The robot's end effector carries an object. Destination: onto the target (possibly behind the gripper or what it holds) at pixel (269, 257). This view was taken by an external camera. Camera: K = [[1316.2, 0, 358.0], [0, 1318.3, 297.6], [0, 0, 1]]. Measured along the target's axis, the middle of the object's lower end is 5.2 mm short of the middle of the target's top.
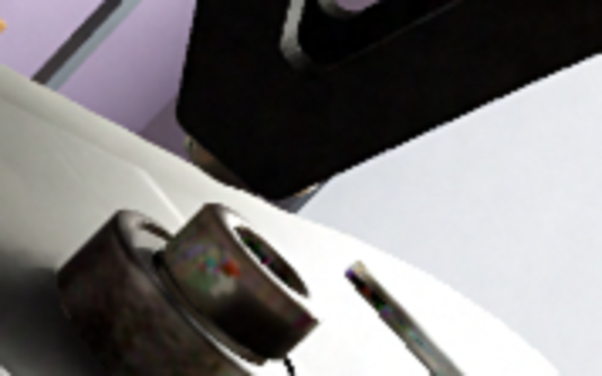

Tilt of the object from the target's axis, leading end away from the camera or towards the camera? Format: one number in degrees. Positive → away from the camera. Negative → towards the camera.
17

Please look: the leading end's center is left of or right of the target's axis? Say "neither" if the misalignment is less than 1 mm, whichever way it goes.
Left

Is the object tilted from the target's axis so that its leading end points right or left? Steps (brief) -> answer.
Leading end at (249, 168)
10 mm back along its center line: (274, 88)
If it were straight, that would be at (310, 106)
The difference has a component of 37.1 px left
At about 8.96 px/mm, that's 37.1 / 8.96 = 4.1 mm
Its back end leans asin(4.1 / 10) = 24° that way, so its leading end points right
Answer: Right

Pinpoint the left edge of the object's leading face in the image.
(186, 141)

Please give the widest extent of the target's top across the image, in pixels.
166

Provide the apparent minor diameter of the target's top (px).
30

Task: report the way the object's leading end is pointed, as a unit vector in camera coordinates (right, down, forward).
[-0.31, 0.84, 0.43]

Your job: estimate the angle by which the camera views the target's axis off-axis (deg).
80

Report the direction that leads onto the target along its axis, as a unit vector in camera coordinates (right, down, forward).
[-0.71, 0.69, 0.15]

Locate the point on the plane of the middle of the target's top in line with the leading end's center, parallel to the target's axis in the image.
(218, 199)
